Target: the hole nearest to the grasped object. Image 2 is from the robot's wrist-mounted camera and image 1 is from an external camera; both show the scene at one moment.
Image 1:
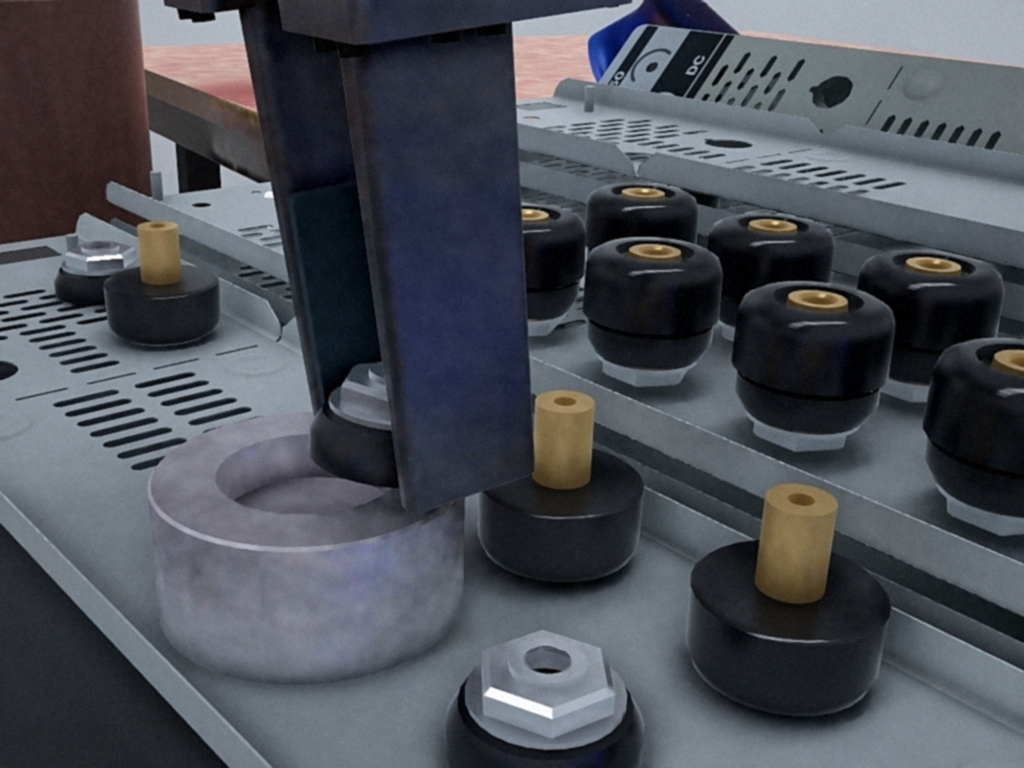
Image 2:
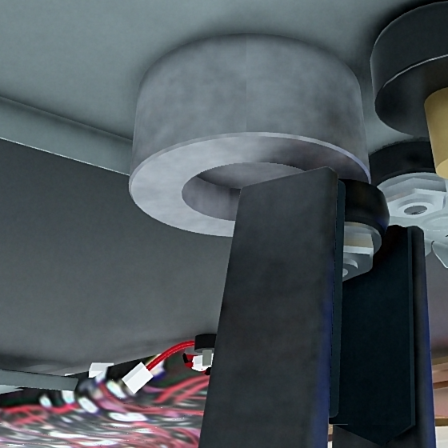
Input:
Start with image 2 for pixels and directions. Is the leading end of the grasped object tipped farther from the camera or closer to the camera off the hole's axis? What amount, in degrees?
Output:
4.5 degrees farther

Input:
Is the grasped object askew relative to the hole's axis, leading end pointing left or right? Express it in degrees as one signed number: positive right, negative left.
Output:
-3.8

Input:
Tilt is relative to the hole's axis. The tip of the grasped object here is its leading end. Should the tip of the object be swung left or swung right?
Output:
It should be swung right.

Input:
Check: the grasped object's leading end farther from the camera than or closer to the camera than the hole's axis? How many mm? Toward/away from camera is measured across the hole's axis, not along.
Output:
0.8 mm farther

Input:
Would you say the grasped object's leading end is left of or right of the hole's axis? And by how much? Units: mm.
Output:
15.6 mm right

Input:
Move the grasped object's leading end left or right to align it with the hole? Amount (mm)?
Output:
15.6 mm left
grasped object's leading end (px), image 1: (396, 454)
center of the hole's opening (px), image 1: (309, 471)
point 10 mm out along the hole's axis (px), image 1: (307, 418)
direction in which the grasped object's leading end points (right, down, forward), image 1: [-0.11, 0.95, 0.30]
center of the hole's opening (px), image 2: (253, 194)
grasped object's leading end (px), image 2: (322, 212)
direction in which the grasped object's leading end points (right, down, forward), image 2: [-0.15, -0.82, 0.55]
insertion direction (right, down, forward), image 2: [-0.08, -0.87, 0.49]
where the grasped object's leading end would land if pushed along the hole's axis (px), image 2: (321, 192)
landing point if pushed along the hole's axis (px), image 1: (396, 480)
